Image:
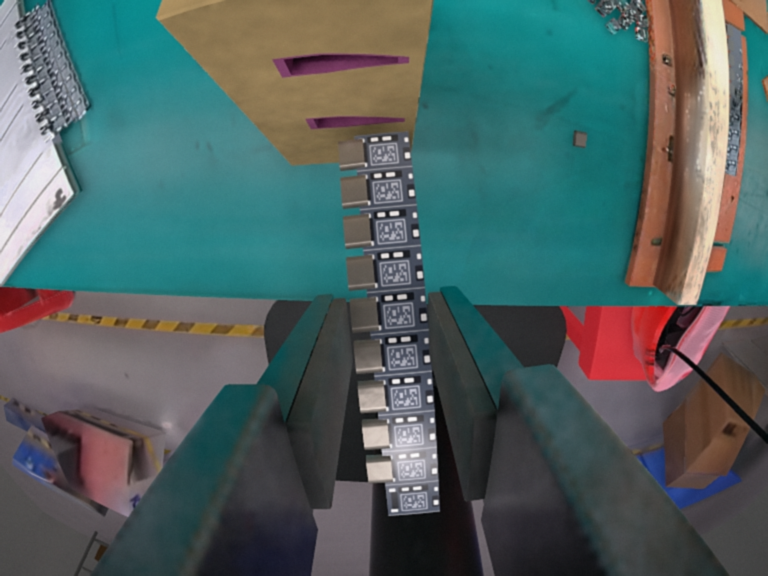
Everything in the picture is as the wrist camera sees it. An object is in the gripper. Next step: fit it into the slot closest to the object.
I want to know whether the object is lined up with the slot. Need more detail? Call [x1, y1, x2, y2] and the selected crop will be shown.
[210, 70, 540, 400]
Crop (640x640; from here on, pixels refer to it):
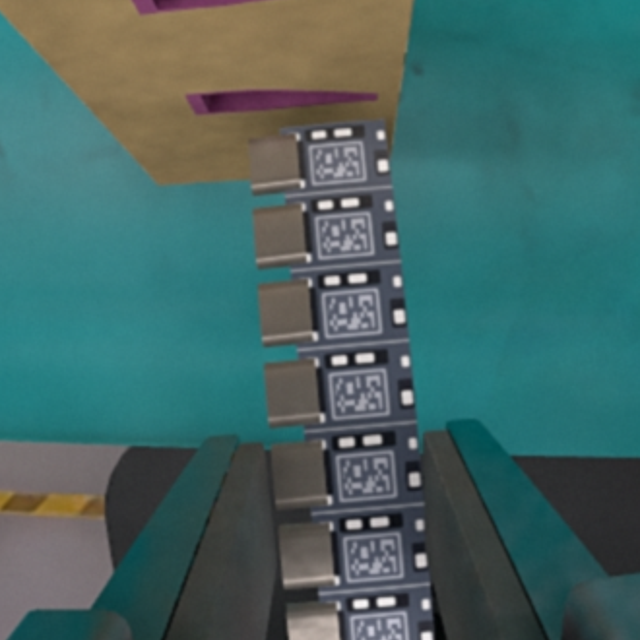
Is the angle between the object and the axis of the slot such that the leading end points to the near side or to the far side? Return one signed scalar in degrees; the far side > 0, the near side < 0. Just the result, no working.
3
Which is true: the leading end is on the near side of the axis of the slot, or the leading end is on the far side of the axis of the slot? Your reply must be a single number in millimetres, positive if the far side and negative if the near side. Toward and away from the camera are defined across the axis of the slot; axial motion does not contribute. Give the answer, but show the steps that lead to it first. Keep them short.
Leading end at x=316, y=125, slot at x=282, y=99
Gap along the axis ≈ 4.6 mm
Pushed straight in, it lands at x=316, y=97
Its miss has a component of 1.6 px to the near side
Scale that way ≈ 2.83 px/mm
Offset = 1.6 / 2.83 = 0.6 mm
Answer: -0.6
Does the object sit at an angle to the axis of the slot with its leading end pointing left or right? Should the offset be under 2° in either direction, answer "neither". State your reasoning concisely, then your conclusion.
Leading end at x=316, y=125
50 mm back along its center line: x=352, y=476
If it were straight, that would be at x=320, y=477
The difference has a component of 31.6 px right
At about 7.42 px/mm, that's 31.6 / 7.42 = 4.3 mm
Its back end leans asin(4.3 / 50) = 5° that way, so its leading end points left
Answer: left
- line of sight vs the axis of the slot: 65°
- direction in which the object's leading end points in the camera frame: [-0.10, -0.99, 0.03]
